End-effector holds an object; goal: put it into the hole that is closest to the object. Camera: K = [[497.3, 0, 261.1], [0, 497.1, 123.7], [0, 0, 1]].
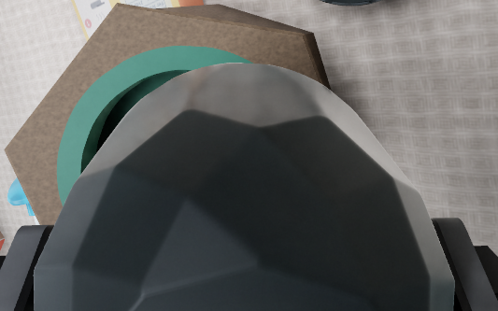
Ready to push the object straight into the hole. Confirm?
No. Tilt the object's rear end 7° toward the top of the picture, pivoting on its leading end. Shift the object 19.0 mm left and 6.3 mm toward the bottom of the picture. Then slide it straight in.
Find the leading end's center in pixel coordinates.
(242, 207)
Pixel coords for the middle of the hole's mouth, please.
(189, 176)
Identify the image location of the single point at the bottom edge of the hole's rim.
(191, 277)
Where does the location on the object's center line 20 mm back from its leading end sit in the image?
(243, 246)
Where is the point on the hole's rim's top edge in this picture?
(186, 69)
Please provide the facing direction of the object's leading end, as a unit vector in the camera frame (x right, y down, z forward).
[-0.05, -0.26, 0.96]
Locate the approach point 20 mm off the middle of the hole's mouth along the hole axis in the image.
(183, 191)
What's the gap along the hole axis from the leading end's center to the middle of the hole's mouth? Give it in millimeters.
Can't tell exactly when looking along the axis: roughly 56 to 76 mm. A look from the side would settle it.
